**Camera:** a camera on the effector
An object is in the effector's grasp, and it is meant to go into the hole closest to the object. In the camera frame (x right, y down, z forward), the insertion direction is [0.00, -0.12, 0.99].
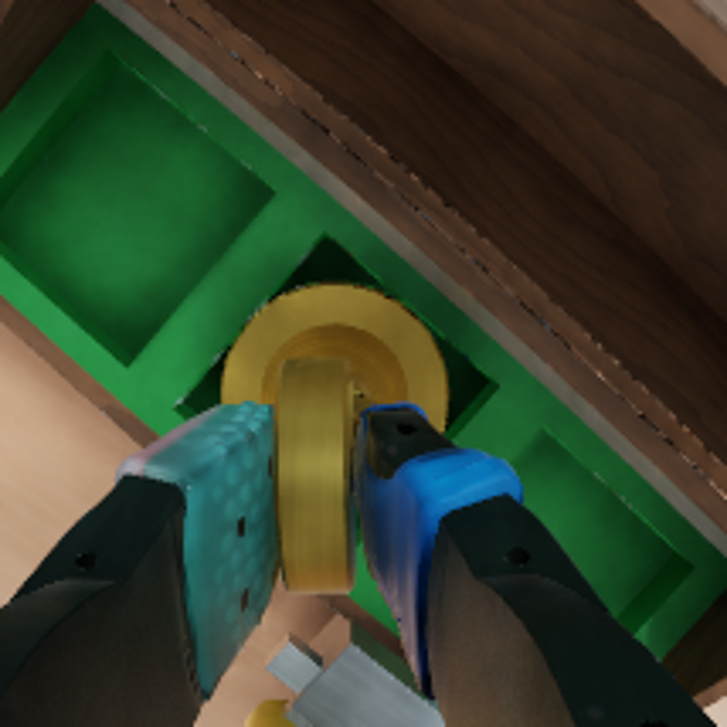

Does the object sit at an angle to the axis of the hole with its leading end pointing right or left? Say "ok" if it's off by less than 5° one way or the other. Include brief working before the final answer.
Leading end at x=335, y=391
50 mm back along its center line: x=322, y=457
If it were straight, that would be at x=331, y=429
The difference has a component of 9.5 px left
At about 7.81 px/mm, that's 9.5 / 7.81 = 1.2 mm
Its tail end leans asin(1.2 / 50) = 1° that way, so its leading end points right
Answer: ok
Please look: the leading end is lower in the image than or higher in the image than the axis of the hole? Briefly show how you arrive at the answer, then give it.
Leading end at x=335, y=391, hole at x=335, y=396
Gap along the axis ≈ 2.0 mm
Pushed straight in, it lands at x=335, y=390
Its miss has a component of 6.3 px toward the top of the picture
Scale that way ≈ 5.46 px/mm
Offset = 6.3 / 5.46 = 1.2 mm
Answer: higher
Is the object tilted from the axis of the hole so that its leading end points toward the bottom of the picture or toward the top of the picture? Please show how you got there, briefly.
Leading end at x=335, y=391
50 mm back along its center line: x=322, y=457
If it were straight, that would be at x=331, y=429
The difference has a component of 28.4 px toward the bottom of the picture
At about 7.73 px/mm, that's 28.4 / 7.73 = 3.7 mm
Its tail end leans asin(3.7 / 50) = 4° that way, so its leading end points toward the top of the picture
Answer: up
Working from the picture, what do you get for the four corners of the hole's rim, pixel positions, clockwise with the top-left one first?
x=324, y=228, x=502, y=385, x=347, y=559, x=170, y=408
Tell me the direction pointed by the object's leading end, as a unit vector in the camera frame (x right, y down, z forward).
[0.03, -0.19, 0.98]
